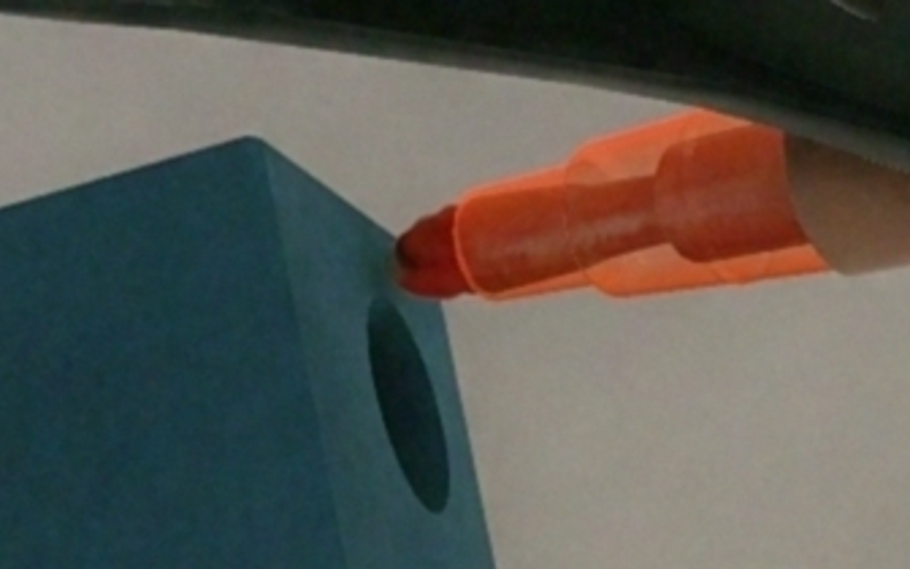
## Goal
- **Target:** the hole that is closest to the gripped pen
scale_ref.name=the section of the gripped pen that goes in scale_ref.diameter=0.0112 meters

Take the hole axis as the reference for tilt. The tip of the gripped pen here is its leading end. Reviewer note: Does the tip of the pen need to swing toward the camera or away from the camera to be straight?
The tip needs to swing 15° toward the camera.
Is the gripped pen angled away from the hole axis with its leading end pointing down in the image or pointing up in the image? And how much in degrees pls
4° up
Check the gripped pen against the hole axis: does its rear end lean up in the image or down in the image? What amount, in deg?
4° down
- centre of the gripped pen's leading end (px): x=389, y=268
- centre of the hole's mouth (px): x=408, y=405
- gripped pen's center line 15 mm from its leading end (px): x=636, y=217
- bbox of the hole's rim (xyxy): [366, 296, 449, 514]
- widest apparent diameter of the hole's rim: 226 px
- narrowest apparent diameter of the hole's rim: 57 px
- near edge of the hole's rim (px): x=380, y=414
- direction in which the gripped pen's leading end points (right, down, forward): [-0.87, 0.15, 0.47]
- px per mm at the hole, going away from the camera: 4.8
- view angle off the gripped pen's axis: 60°
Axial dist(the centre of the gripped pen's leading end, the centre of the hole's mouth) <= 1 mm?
yes
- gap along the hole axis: 1 mm
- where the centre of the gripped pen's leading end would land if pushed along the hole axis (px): x=378, y=272
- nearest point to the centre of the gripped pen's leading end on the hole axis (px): x=420, y=402
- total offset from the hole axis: 7 mm
